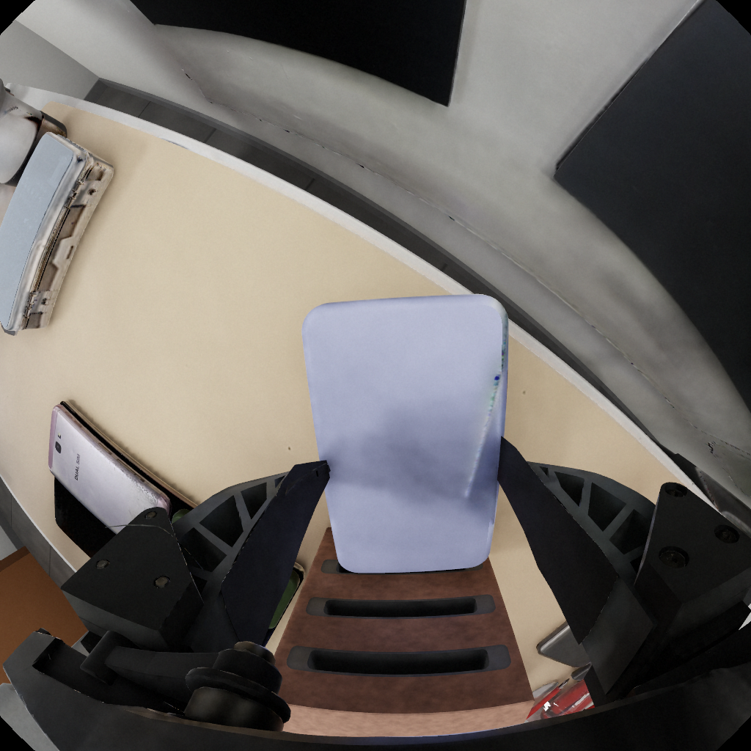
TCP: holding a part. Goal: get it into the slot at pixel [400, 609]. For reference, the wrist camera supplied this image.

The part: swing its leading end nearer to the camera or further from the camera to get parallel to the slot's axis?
nearer
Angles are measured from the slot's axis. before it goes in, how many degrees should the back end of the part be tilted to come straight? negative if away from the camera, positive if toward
-10°
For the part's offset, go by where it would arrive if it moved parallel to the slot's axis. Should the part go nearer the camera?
Yes
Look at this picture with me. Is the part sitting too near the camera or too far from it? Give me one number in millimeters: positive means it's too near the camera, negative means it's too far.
-12.5 mm
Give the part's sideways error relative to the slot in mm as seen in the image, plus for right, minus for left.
+6.5 mm
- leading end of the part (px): (414, 567)
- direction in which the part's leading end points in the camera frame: [0.07, 0.96, 0.28]
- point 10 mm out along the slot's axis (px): (399, 593)
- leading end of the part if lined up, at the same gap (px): (399, 585)
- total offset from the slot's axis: 14.1 mm
